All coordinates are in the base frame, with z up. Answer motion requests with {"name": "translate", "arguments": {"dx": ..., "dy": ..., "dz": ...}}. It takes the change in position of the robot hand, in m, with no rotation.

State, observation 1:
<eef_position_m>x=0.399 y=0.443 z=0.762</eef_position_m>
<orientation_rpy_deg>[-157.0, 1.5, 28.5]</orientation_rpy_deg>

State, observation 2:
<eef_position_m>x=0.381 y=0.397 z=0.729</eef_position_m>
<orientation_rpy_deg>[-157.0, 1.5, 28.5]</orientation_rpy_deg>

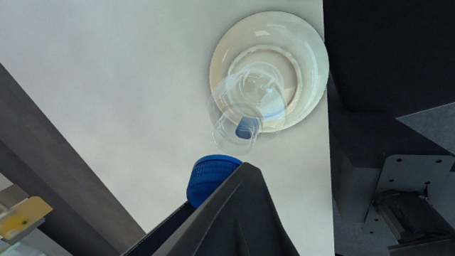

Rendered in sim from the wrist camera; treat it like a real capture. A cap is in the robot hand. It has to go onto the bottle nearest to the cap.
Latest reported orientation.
[-157.0, 1.5, 28.5]
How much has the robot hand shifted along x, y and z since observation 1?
x=-0.018 y=-0.046 z=-0.033
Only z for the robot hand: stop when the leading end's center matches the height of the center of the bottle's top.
{"name": "translate", "arguments": {"dx": 0.000, "dy": 0.000, "dz": -0.014}}
